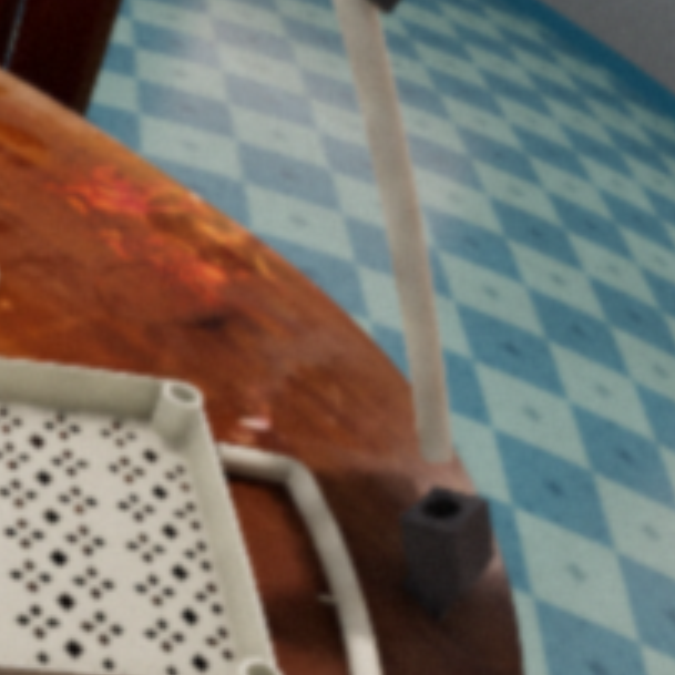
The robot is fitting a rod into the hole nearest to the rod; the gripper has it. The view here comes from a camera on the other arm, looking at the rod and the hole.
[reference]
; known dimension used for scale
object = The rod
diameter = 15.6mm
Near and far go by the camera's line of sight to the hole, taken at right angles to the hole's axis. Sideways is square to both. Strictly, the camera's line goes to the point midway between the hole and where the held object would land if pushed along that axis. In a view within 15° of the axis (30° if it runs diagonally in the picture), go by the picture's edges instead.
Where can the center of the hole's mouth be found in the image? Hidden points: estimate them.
x=442, y=508

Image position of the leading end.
x=436, y=454

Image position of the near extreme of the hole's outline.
x=443, y=518

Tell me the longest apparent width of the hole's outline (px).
39 px

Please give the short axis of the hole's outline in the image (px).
19 px

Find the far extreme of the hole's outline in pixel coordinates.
x=440, y=499

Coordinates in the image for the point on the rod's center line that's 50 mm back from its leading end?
x=425, y=359

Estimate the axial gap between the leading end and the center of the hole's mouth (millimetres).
30.3 mm

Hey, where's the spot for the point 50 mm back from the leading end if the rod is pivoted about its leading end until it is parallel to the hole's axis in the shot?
x=417, y=356

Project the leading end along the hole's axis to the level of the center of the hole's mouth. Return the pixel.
x=446, y=511

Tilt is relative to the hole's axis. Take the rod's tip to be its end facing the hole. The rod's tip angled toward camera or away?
away

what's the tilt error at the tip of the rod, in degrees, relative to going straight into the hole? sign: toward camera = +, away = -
-4°

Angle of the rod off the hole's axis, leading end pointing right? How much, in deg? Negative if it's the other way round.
-4

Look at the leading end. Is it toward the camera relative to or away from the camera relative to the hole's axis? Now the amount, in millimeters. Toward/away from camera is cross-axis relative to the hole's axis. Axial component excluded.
Unclear from this view: probably between 13.0 mm toward and 1.0 mm away. A closer look or another angle would help.
